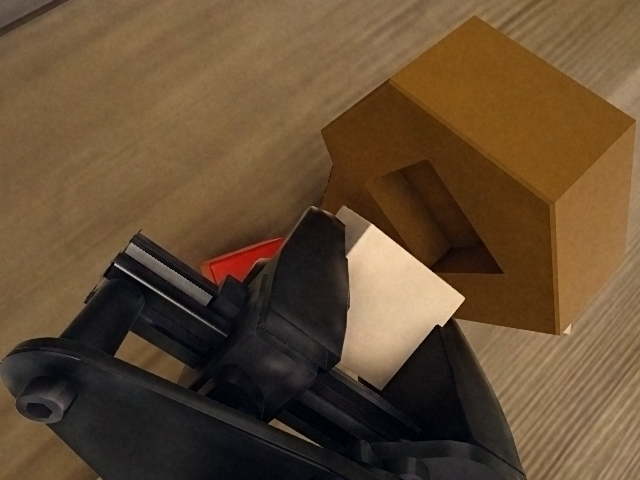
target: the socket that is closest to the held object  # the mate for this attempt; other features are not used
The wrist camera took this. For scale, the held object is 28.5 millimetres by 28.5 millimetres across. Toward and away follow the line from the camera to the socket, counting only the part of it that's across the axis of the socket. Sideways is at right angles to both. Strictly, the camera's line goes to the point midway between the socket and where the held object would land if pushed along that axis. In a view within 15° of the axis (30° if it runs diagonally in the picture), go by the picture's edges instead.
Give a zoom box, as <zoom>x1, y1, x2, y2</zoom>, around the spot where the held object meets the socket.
<zoom>330, 100, 620, 390</zoom>
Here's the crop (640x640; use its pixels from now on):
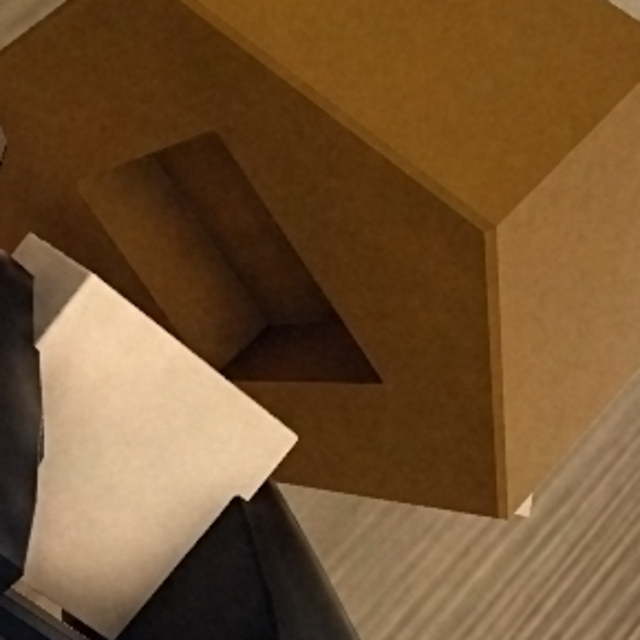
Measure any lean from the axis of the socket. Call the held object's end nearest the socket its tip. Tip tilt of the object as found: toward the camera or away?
As found, the tip is tilted 23.1° toward the camera.
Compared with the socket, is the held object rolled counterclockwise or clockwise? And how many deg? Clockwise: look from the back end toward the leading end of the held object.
Clockwise, 2.8 degrees
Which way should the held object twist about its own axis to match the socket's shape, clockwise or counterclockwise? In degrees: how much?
Counterclockwise, 2.8 degrees
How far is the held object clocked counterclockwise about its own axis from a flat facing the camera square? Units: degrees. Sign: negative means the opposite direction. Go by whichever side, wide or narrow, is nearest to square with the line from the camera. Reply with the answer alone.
-22.9
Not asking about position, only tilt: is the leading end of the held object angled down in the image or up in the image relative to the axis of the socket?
Up
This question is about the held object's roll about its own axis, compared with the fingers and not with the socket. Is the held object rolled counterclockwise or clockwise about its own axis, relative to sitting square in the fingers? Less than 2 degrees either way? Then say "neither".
neither
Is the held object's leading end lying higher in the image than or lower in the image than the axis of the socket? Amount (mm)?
Higher, 0.1 mm
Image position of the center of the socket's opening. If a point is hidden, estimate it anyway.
x=213, y=273
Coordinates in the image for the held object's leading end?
x=153, y=325
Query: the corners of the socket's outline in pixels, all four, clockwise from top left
x=72, y=182, x=214, y=129, x=384, y=383, x=211, y=380
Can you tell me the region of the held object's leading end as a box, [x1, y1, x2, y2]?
[29, 230, 301, 438]
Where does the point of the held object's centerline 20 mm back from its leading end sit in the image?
x=42, y=465
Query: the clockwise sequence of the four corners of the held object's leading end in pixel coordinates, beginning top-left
x=29, y=230, x=92, y=272, x=301, y=438, x=199, y=365
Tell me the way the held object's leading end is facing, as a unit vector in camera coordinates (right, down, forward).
[0.61, -0.79, -0.07]
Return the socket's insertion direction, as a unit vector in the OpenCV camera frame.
[0.73, -0.61, 0.31]
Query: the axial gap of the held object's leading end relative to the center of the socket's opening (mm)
9.8 mm
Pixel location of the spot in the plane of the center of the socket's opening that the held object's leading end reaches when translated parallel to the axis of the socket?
x=212, y=272
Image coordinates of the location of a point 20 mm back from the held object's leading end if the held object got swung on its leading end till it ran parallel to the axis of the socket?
x=24, y=442
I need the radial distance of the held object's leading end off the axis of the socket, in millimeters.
0.1 mm
